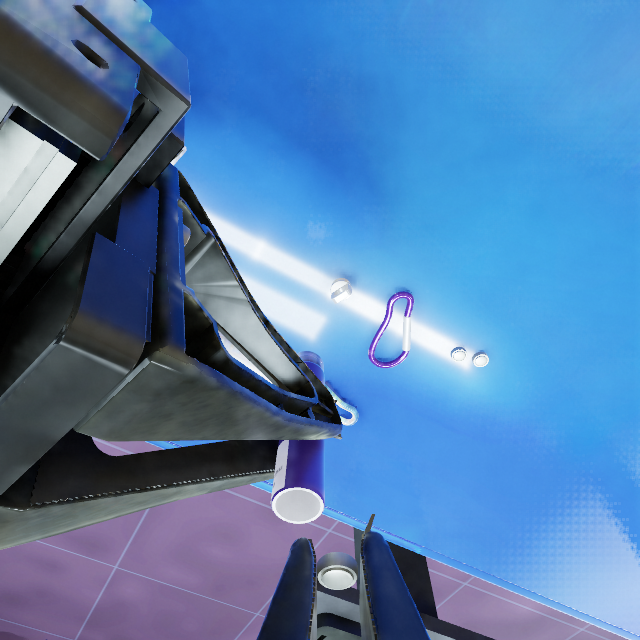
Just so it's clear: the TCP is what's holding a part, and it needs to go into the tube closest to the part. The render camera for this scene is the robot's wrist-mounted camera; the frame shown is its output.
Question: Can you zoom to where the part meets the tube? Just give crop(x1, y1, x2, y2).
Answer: crop(210, 420, 430, 640)
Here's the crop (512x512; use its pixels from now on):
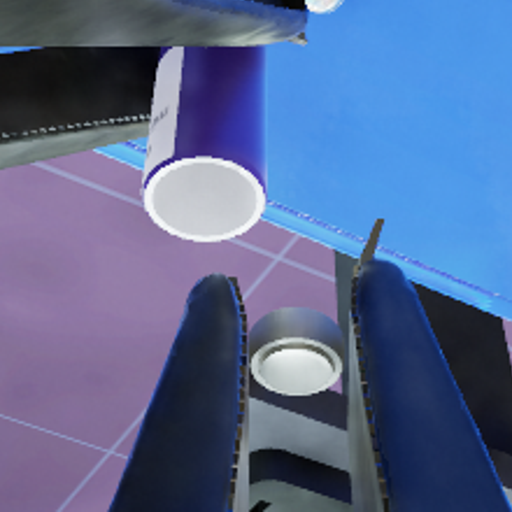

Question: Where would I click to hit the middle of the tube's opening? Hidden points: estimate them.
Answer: (204, 199)

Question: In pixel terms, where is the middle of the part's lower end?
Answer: (295, 335)

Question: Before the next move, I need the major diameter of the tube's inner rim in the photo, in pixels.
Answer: 105

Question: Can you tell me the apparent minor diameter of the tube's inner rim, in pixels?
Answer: 72

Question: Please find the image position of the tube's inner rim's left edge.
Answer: (151, 197)

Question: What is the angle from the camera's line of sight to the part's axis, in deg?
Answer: 56

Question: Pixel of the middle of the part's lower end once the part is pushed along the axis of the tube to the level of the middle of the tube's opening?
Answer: (294, 221)

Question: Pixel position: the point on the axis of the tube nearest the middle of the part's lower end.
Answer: (196, 313)

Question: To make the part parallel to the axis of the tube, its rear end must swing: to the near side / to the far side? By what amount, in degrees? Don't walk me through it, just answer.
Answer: 1° to the far side

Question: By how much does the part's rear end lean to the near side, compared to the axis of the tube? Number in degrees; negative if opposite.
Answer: 1

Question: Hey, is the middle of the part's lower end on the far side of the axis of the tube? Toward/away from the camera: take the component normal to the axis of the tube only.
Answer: yes
